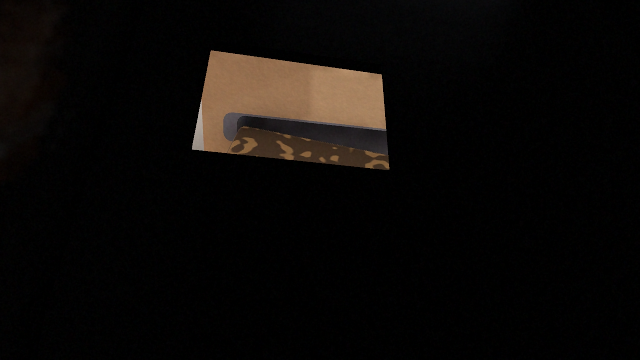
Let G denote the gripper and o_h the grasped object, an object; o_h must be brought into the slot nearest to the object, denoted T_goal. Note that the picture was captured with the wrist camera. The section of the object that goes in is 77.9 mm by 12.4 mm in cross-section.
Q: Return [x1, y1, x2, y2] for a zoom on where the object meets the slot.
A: [190, 0, 510, 320]
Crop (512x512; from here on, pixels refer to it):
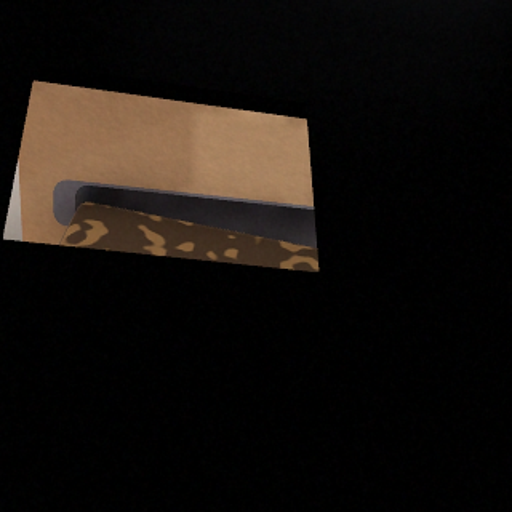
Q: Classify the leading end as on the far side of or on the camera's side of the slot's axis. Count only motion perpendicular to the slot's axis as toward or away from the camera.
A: far side
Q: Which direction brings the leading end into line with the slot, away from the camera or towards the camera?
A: towards
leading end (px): (214, 239)
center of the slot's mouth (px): (213, 219)
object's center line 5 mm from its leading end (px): (211, 250)
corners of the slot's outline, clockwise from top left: (75, 183), (353, 213), (340, 251), (74, 224)
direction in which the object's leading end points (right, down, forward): [0.15, -0.65, 0.75]
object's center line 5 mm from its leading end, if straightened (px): (214, 250)
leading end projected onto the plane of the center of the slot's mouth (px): (213, 224)
